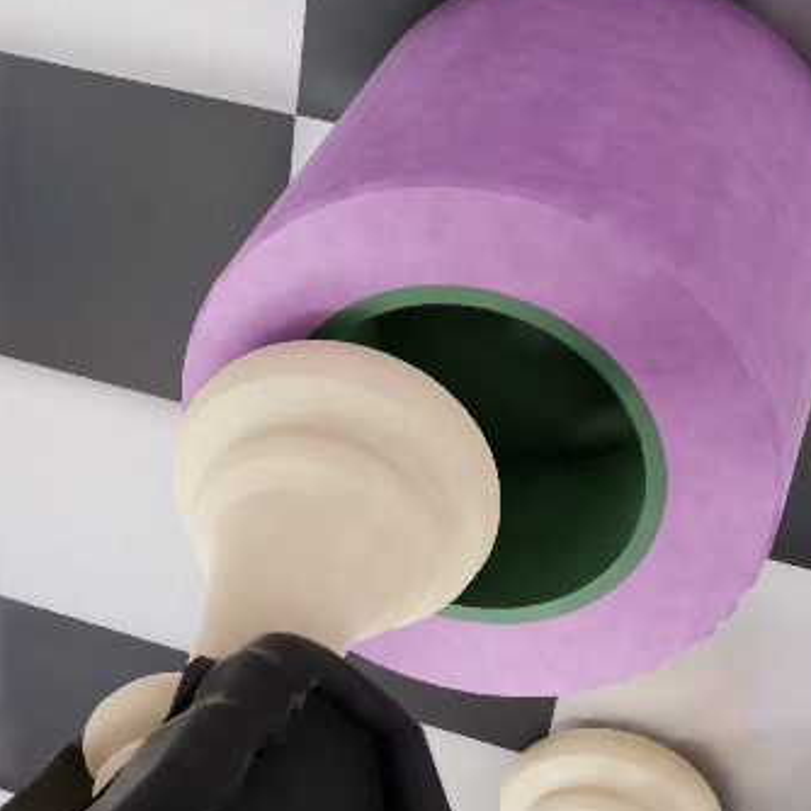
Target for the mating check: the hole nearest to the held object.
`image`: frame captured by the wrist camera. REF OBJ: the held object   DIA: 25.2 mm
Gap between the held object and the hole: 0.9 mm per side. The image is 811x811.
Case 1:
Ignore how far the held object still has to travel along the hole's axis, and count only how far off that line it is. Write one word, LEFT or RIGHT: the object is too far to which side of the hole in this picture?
LEFT
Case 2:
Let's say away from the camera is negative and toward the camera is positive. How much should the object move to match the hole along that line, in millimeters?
+5 mm
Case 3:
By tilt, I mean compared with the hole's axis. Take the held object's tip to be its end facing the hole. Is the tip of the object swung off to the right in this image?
No.
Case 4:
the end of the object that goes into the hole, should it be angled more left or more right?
right
